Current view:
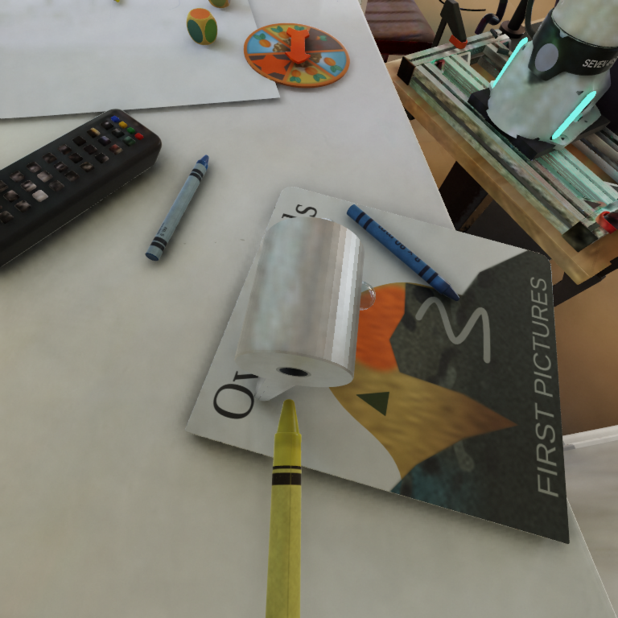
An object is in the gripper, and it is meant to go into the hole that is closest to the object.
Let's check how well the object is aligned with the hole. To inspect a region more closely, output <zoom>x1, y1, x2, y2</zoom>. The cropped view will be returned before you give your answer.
<zoom>180, 340, 360, 520</zoom>
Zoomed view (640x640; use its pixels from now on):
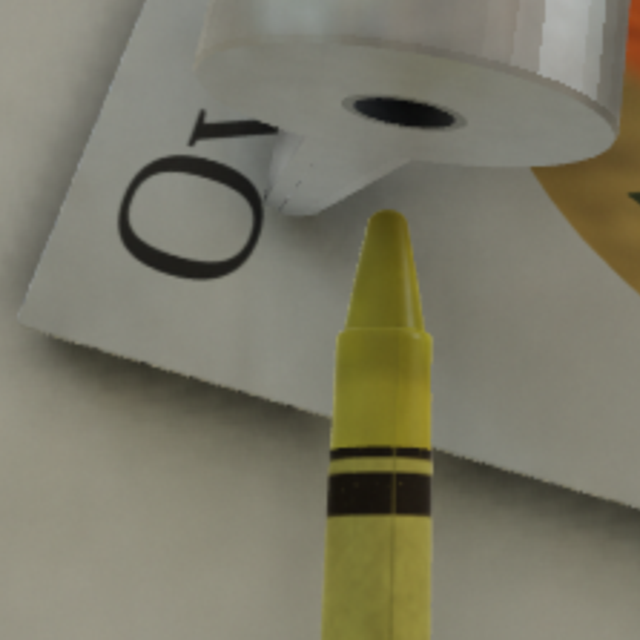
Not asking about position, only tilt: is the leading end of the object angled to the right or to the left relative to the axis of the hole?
Left
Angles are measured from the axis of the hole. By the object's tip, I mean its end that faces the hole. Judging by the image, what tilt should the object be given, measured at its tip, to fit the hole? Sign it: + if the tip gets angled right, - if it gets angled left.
8°
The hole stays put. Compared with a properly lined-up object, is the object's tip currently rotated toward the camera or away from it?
The tip is rotated 6° away from the camera.
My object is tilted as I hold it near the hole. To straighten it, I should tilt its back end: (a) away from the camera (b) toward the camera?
a
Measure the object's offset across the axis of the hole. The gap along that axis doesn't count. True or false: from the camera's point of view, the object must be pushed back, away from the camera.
False
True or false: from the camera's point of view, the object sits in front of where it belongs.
False
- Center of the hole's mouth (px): [404, 113]
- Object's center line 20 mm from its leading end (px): [380, 467]
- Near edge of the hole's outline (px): [406, 100]
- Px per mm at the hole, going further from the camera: 2.9
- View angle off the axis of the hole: 76°
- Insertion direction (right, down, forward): [0.14, -0.89, 0.42]
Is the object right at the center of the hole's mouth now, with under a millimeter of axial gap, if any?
No
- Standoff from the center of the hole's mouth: 7.5 mm
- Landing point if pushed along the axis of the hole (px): [401, 125]
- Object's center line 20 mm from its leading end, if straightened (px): [345, 465]
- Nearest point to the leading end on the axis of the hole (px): [389, 201]
